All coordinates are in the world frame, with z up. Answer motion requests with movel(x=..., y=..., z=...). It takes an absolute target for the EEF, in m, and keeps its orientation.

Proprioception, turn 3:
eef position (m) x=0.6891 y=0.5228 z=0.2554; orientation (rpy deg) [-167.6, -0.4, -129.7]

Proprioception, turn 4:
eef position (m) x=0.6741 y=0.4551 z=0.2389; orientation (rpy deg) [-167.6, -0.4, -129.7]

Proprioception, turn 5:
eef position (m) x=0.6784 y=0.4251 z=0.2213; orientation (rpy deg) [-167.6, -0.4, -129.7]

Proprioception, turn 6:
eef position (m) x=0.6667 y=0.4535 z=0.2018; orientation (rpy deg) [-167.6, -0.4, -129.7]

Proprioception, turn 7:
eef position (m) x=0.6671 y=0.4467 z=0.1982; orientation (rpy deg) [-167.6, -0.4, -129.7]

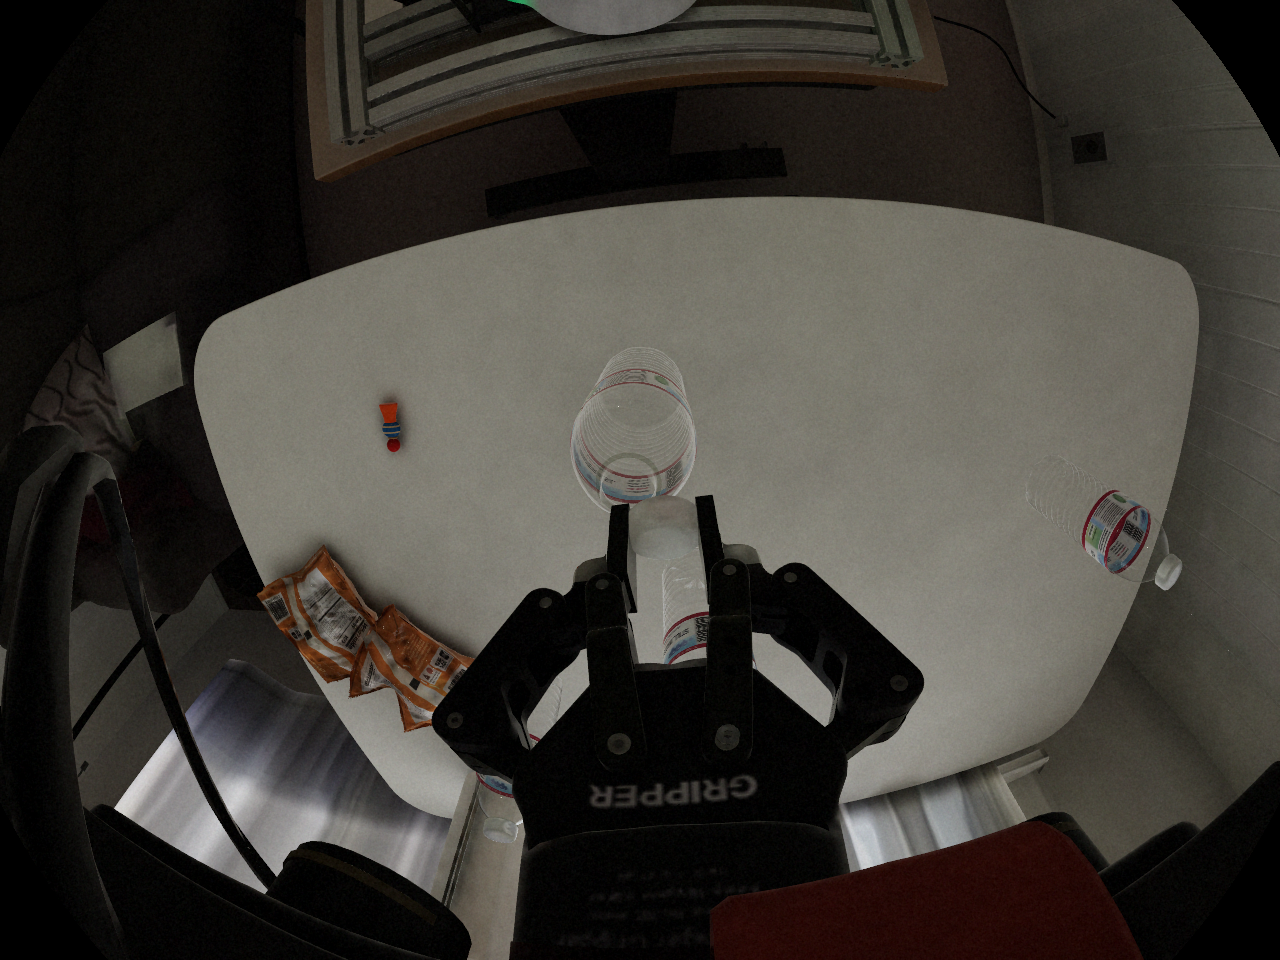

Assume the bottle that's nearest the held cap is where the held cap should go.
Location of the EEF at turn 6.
x=0.6667 y=0.4535 z=0.2018
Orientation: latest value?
[-167.6, -0.4, -129.7]
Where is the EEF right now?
x=0.6671 y=0.4467 z=0.1982
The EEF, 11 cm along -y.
movel(x=0.6671, y=0.3367, z=0.1982)
